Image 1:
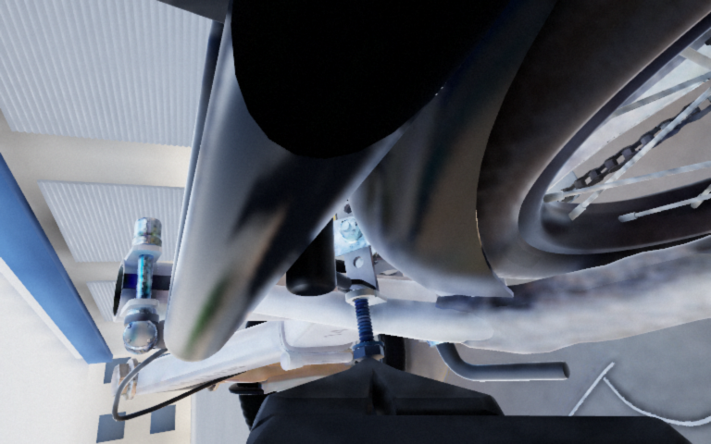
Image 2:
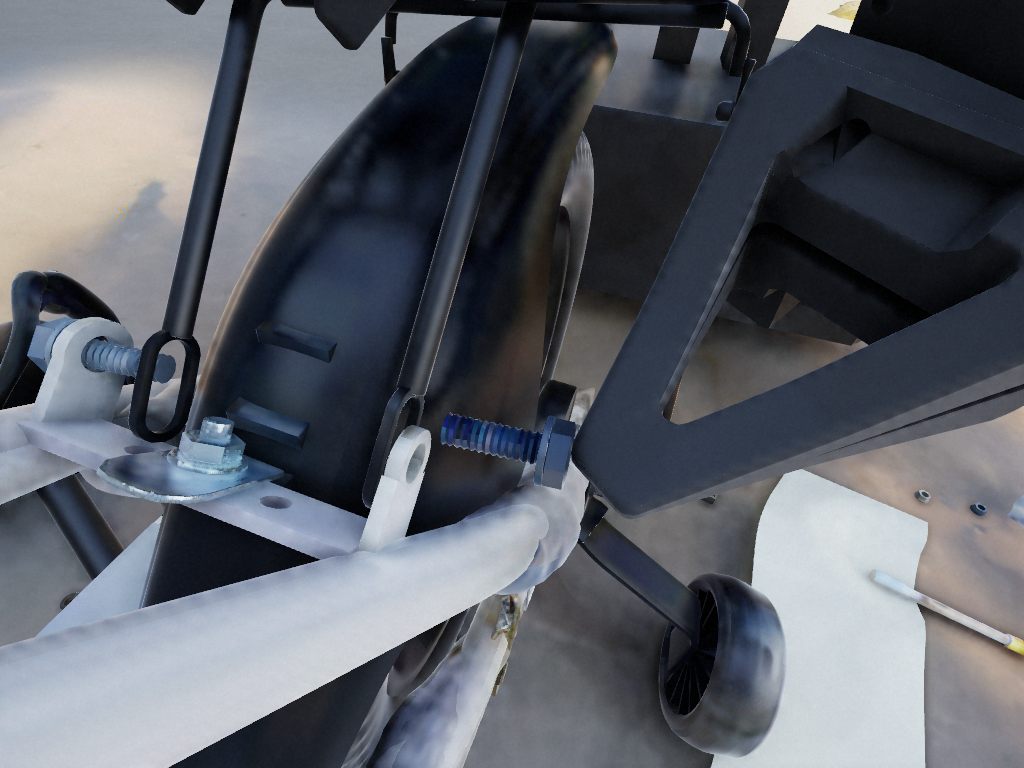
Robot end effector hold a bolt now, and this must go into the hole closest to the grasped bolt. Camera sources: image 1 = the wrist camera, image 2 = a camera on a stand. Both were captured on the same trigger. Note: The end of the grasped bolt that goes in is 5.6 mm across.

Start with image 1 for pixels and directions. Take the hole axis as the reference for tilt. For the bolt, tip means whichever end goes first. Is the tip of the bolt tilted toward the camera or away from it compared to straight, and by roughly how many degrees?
Away from the camera, 4.2°
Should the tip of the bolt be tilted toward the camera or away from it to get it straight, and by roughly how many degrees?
Toward the camera, 4.2°
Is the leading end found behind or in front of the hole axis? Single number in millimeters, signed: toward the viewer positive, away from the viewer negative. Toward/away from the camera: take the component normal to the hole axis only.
7.4
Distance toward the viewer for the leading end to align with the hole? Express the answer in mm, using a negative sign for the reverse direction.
-7.4
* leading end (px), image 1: (361, 301)
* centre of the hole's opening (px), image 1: (360, 299)
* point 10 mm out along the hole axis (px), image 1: (364, 323)
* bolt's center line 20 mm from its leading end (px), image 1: (368, 353)
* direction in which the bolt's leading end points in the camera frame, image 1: [-0.14, -0.85, 0.51]
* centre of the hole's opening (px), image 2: (416, 463)
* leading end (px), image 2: (446, 428)
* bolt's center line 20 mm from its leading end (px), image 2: (558, 453)
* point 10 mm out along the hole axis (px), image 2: (470, 481)
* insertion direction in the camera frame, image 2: [-0.95, -0.27, 0.18]
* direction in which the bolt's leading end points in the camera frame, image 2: [-0.97, -0.20, 0.16]
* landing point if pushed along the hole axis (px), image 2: (432, 423)
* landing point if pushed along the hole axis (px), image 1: (360, 294)
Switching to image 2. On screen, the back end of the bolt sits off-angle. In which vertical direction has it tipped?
Up
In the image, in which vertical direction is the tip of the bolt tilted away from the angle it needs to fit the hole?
Down
